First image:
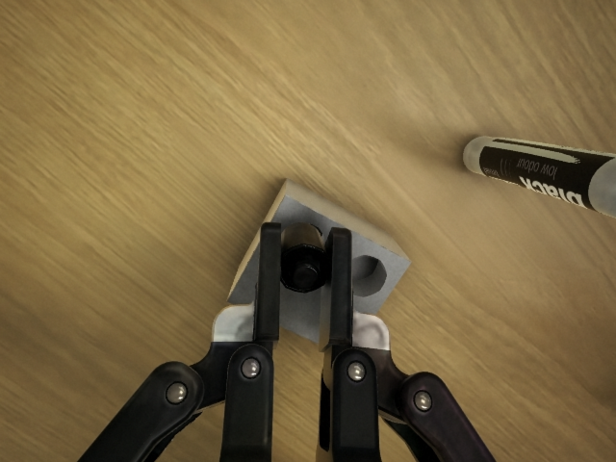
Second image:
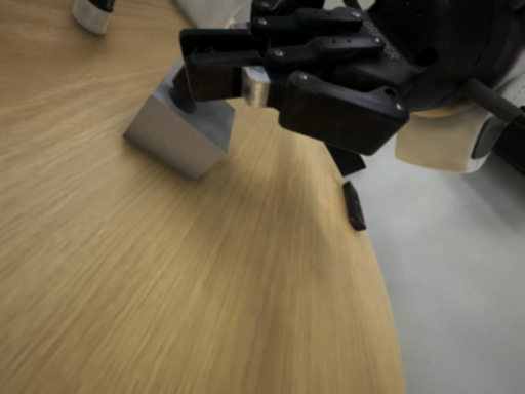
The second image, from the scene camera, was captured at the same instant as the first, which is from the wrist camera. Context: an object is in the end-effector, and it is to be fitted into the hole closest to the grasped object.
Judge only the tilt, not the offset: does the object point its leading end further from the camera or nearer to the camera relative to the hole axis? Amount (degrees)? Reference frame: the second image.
Nearer, 4.5 deg
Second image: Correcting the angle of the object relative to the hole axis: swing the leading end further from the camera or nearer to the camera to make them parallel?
Further
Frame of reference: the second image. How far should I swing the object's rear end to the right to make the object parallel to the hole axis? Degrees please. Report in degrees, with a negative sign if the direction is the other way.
-3.2
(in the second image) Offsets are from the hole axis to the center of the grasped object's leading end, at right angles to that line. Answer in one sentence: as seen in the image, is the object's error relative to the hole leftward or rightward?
Its error is leftward.
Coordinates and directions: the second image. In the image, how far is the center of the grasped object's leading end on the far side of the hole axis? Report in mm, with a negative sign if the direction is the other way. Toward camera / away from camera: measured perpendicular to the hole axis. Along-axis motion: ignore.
-2.8
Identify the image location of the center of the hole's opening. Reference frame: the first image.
[302, 244]
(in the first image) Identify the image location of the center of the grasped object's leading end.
[300, 241]
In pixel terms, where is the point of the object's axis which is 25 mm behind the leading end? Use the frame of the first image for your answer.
[304, 273]
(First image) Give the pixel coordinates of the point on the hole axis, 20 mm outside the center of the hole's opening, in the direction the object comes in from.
[303, 263]
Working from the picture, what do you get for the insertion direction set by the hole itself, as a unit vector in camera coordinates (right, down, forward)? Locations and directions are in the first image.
[-0.03, -0.30, 0.95]
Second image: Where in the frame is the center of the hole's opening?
[183, 100]
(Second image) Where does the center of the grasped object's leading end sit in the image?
[184, 90]
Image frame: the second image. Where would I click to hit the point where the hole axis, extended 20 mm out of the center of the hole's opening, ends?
[202, 77]
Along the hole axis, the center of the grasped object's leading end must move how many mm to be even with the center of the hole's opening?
7.3 mm
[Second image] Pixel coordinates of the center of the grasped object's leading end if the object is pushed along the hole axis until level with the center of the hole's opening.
[178, 99]
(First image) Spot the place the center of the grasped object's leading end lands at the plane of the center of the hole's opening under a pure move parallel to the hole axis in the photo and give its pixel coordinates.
[300, 235]
